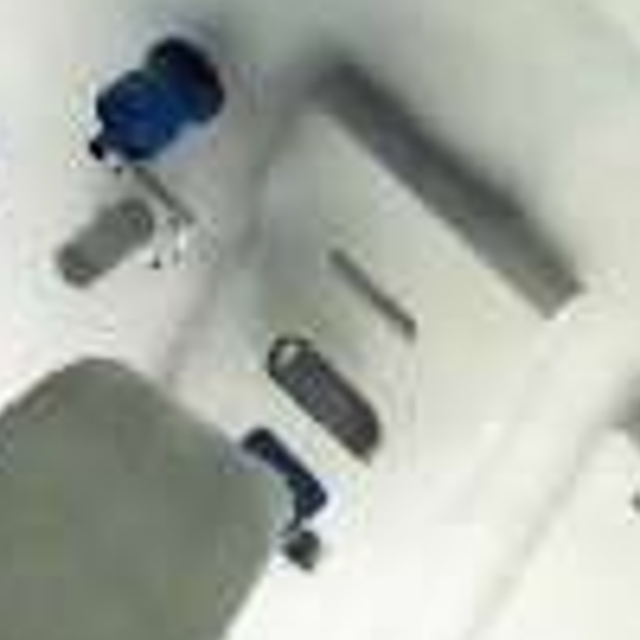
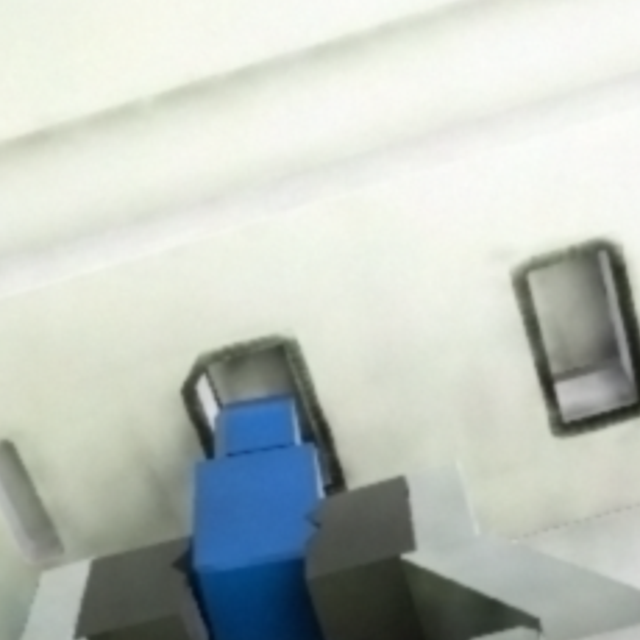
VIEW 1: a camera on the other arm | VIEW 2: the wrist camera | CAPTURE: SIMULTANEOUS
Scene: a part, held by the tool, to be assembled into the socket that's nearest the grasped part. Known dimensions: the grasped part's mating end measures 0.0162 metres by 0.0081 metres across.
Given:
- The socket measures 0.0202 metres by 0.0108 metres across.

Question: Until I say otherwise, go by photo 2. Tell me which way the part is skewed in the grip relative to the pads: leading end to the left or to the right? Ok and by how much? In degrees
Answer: 0.1° right
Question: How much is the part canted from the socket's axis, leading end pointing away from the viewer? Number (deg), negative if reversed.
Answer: 0.6
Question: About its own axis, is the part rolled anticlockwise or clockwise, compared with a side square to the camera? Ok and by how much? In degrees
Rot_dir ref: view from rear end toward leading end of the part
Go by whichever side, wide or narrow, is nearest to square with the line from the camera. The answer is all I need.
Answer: 7.4° anticlockwise
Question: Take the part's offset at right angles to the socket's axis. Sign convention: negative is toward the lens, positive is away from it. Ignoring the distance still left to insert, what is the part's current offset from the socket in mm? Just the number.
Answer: -4.8
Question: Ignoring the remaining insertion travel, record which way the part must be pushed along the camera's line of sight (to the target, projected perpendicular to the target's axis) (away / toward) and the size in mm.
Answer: Away, 4.8 mm
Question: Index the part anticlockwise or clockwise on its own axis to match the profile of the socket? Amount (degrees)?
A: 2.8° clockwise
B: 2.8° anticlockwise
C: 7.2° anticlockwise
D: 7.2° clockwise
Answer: C
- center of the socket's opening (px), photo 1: (326, 397)
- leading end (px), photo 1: (288, 469)
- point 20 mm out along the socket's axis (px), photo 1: (240, 468)
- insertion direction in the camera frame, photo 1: [0.69, -0.61, 0.40]
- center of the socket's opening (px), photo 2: (262, 430)
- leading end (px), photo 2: (265, 464)
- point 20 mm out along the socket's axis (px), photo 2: (270, 541)
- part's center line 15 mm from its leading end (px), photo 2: (270, 555)
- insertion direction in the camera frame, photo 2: [-0.06, -0.54, 0.84]
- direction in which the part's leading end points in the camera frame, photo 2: [-0.05, -0.53, 0.85]
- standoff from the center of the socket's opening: 13.5 mm
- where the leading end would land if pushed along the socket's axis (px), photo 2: (260, 393)
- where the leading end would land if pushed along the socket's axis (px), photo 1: (345, 421)
